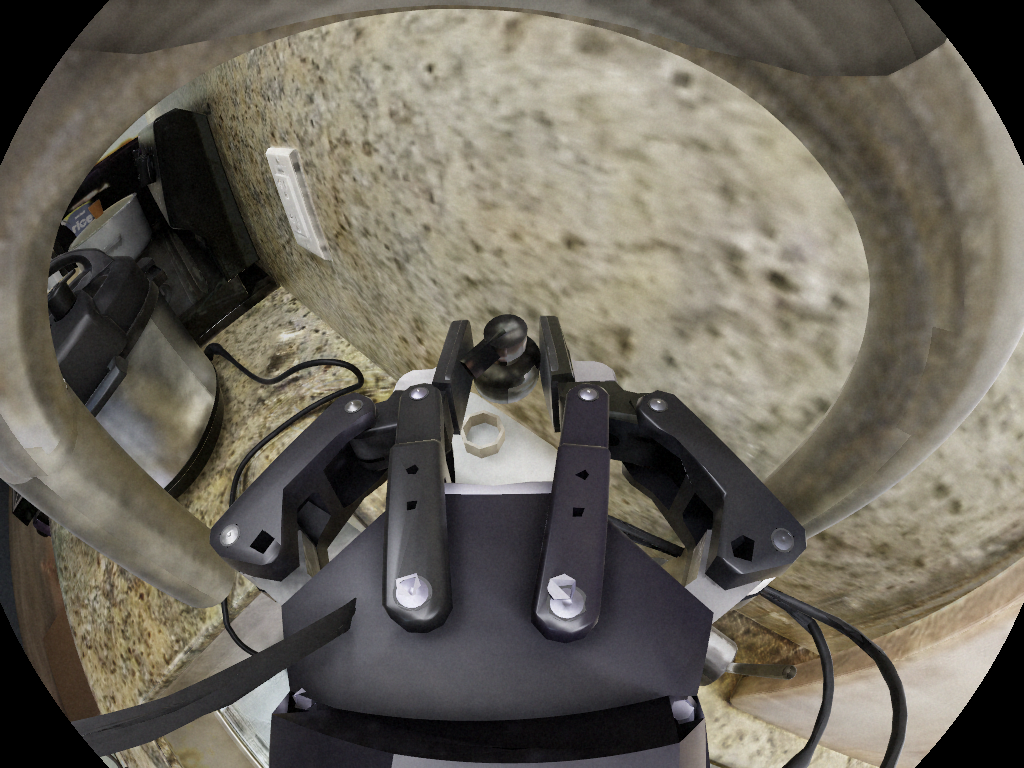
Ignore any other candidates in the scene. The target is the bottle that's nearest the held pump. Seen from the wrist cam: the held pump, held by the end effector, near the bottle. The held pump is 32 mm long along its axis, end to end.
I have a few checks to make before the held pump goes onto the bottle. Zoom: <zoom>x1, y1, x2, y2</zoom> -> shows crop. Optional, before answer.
<zoom>420, 260, 650, 490</zoom>
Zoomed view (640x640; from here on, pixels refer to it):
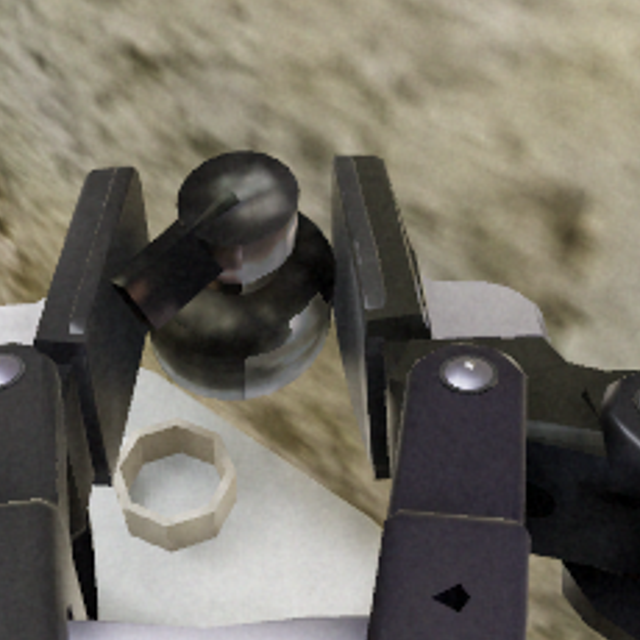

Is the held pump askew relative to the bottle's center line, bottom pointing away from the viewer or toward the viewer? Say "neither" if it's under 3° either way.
away

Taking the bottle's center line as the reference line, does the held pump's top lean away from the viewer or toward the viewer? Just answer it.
toward

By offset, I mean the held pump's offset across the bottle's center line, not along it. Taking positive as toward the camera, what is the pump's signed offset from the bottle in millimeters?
-6 mm

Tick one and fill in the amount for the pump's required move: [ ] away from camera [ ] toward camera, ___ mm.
Toward camera, 6 mm
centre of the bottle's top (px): (172, 470)
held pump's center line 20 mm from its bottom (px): (238, 244)
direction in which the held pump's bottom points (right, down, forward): [0.00, 0.46, 0.89]
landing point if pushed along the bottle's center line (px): (243, 434)
